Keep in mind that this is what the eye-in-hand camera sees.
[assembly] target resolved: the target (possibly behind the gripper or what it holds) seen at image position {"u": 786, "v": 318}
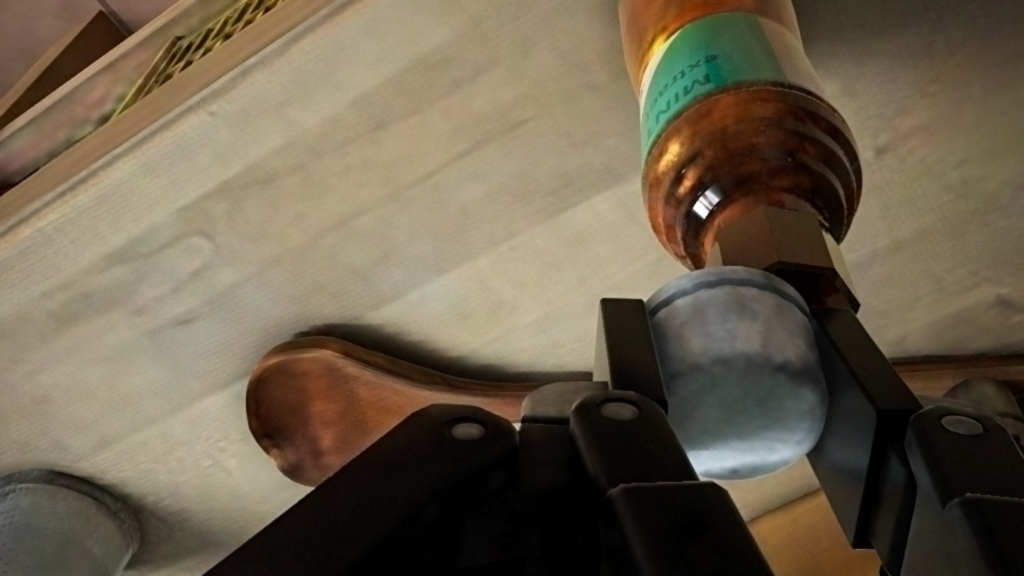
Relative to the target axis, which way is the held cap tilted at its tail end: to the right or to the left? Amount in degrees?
0°

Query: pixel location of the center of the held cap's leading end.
x=720, y=336

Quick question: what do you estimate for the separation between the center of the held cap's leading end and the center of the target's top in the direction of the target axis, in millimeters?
5 mm

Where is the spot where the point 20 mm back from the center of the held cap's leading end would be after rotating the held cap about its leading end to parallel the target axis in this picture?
x=735, y=422

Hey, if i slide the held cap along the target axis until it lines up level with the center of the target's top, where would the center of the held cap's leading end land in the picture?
x=716, y=317

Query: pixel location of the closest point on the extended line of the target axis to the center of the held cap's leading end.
x=791, y=337
